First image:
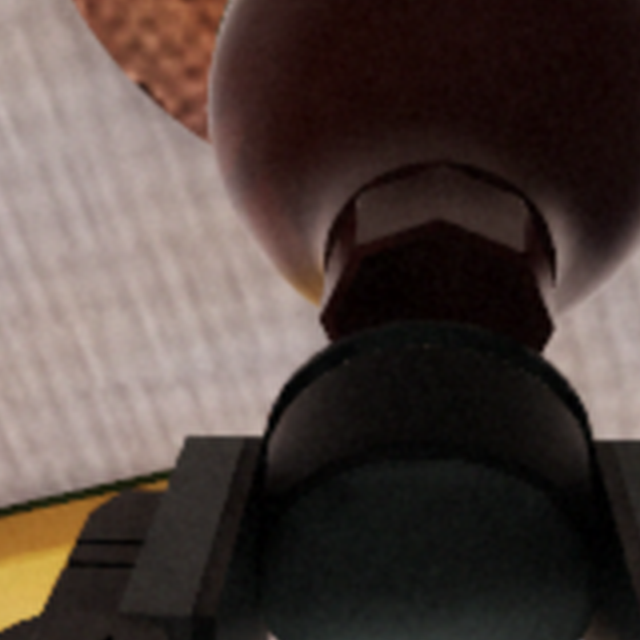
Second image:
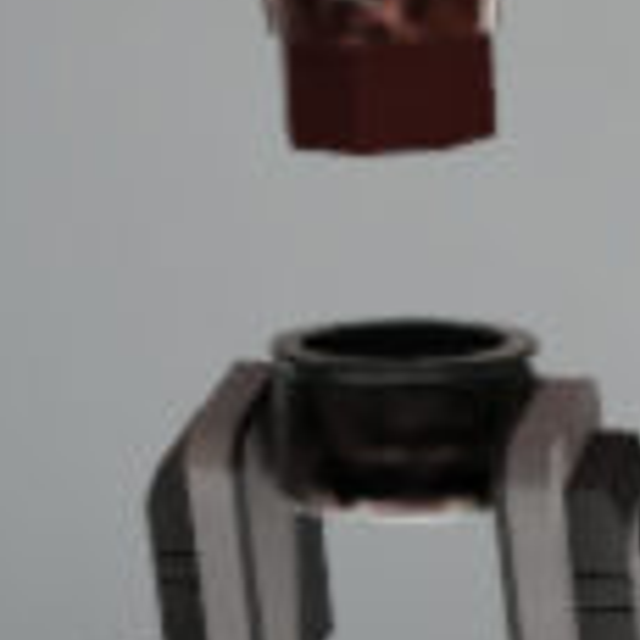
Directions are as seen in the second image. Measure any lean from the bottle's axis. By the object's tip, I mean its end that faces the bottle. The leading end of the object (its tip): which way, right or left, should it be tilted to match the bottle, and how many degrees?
Left, 3°

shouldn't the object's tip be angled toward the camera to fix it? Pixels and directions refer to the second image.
yes

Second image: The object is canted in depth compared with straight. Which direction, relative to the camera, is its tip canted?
Away from the camera
